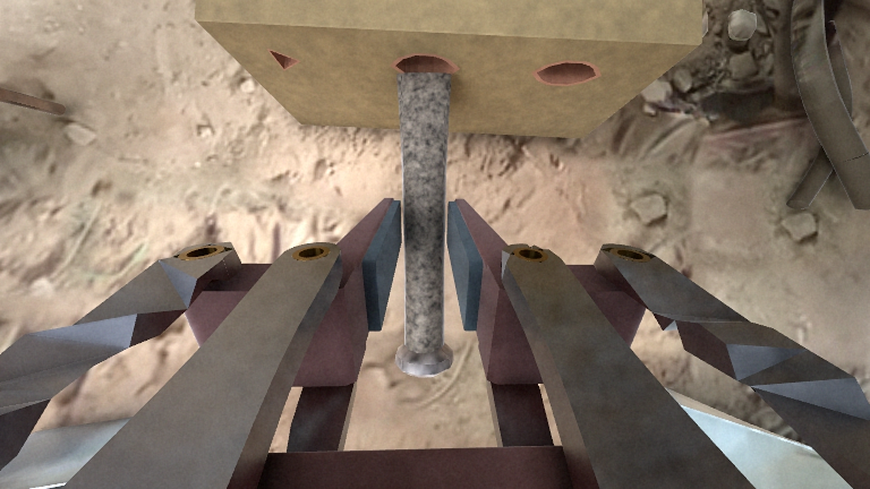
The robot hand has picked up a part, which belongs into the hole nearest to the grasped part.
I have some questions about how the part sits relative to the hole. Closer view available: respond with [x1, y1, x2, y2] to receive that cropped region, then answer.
[270, 0, 580, 310]
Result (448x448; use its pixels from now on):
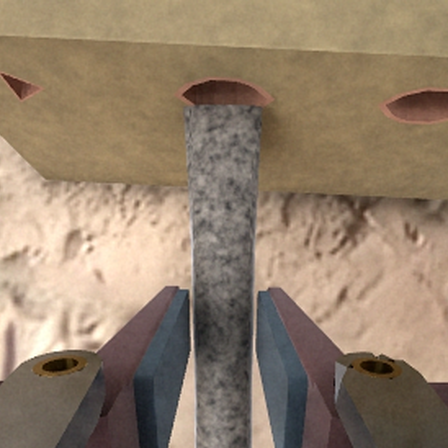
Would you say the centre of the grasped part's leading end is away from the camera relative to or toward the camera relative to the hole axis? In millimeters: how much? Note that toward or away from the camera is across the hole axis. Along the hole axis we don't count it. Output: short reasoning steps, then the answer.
Leading end at [222, 106], hole at [224, 97]
Gap along the axis ≈ 3.1 mm
Pushed straight in, it lands at [223, 96]
Its miss has a component of 0.2 px toward the camera
Scale that way ≈ 2.45 px/mm
Offset = 0.2 / 2.45 = 0.1 mm
Final answer: 0.1 mm toward
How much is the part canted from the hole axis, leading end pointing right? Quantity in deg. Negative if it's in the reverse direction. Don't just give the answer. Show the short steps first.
Leading end at [222, 106]
50 mm back along its center line: [223, 273]
If it were straight, that would be at [213, 269]
The difference has a component of 9.7 px right
At about 3.32 px/mm, that's 9.7 / 3.32 = 2.9 mm
Its rear end leans asin(2.9 / 50) = 3° that way, so its leading end points left
Final answer: -3
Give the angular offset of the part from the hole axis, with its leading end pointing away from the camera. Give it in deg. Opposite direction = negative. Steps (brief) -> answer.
If it were straight, the part would be seen about 53° from end-on
It's seen about 58° from end-on
Its rear end leans 58 - 53 = 5° away from the camera, so its leading end points toward the camera
Final answer: -5
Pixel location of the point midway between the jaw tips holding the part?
[223, 322]
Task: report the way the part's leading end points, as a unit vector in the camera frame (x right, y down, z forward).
[0.00, -1.00, -0.04]
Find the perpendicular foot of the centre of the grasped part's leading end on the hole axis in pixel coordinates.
[223, 106]
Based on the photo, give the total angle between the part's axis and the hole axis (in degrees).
6
